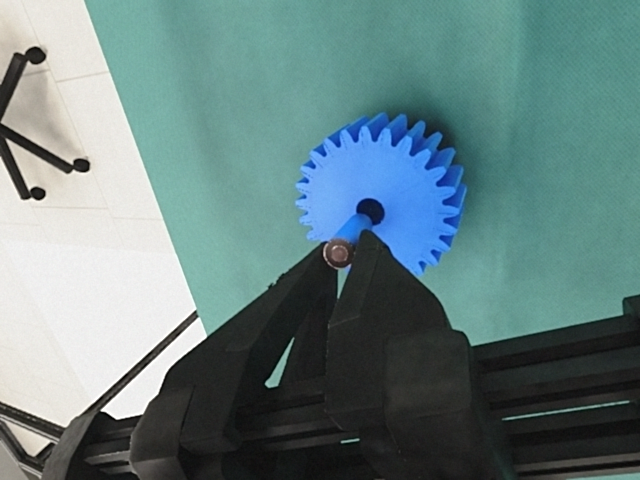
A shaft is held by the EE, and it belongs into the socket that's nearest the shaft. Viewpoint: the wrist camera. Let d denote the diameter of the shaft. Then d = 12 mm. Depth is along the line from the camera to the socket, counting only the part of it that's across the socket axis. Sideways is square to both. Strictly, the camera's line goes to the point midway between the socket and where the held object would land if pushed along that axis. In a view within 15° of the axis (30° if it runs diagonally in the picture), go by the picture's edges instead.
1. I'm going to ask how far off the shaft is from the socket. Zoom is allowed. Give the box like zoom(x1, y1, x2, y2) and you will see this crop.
zoom(300, 190, 420, 310)
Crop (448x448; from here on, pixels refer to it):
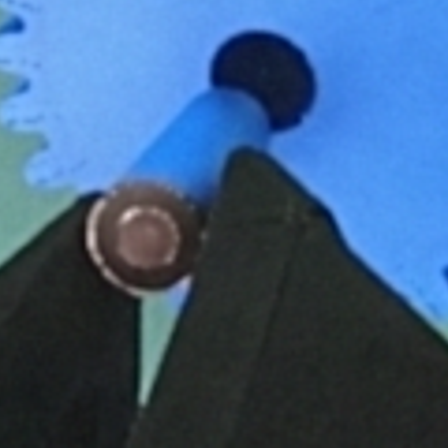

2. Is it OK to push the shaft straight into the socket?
Not yet. Swing the shaft's tail end 17.5 degrees farther from the camera, pivoting on its leading end. Move the shaft 6.2 mm closer to the camera. Then push it straight in.

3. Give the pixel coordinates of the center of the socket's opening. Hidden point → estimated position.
(262, 82)

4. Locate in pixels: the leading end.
(224, 133)

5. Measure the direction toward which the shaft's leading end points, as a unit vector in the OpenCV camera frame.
[0.24, -0.24, 0.94]

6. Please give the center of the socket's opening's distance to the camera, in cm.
19.3 cm

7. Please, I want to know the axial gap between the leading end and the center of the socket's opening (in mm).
5.5

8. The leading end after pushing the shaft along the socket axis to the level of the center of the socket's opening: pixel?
(238, 115)
